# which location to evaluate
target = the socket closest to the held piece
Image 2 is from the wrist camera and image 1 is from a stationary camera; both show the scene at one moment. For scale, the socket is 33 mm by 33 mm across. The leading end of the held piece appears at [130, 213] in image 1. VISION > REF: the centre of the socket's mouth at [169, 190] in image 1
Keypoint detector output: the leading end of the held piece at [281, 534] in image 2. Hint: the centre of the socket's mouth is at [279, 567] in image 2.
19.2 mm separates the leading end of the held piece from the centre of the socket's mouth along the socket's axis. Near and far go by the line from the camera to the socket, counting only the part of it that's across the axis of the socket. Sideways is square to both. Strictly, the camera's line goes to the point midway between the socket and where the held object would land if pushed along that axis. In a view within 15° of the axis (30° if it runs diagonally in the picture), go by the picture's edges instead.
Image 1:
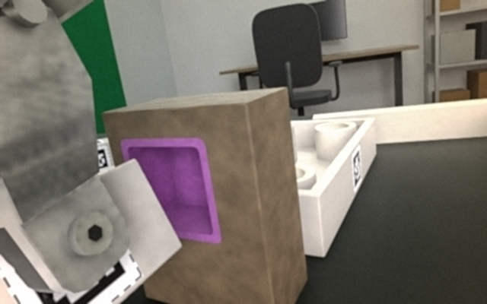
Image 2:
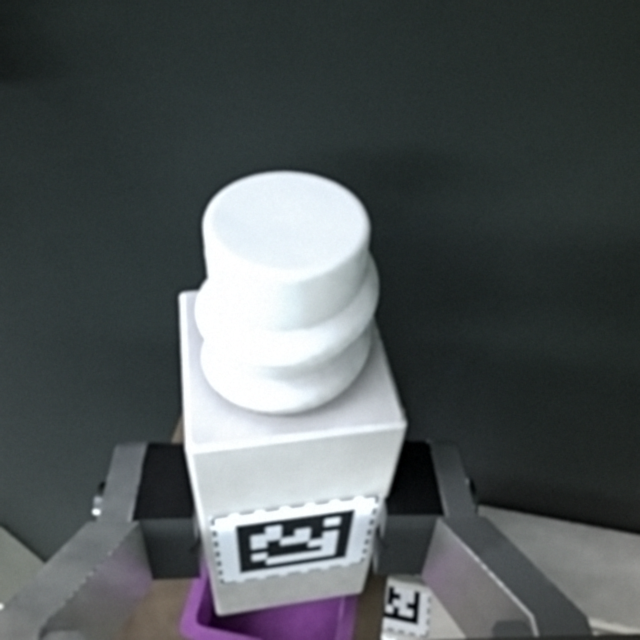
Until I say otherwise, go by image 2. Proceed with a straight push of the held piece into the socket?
No. Roll the held piece 20° clockwise, as seen from its rear end. Then slide it straight in.
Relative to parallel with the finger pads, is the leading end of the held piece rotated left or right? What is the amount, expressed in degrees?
0°
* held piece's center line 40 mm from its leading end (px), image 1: [2, 296]
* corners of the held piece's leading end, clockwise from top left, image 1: [82, 184], [136, 157], [184, 246], [124, 261]
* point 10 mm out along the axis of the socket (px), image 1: [150, 201]
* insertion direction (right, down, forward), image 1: [0.47, -0.29, 0.83]
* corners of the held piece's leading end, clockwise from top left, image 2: [208, 482], [335, 466], [362, 593], [217, 616]
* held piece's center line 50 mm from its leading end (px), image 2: [284, 401]
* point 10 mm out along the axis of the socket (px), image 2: [280, 551]
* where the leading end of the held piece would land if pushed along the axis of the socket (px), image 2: [280, 566]
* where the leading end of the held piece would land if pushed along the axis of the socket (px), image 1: [168, 190]
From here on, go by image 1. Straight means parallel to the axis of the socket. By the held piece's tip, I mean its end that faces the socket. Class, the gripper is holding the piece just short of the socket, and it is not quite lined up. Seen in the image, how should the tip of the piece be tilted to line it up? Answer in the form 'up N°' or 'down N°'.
down 2°
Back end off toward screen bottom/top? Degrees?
Toward screen bottom, 2°
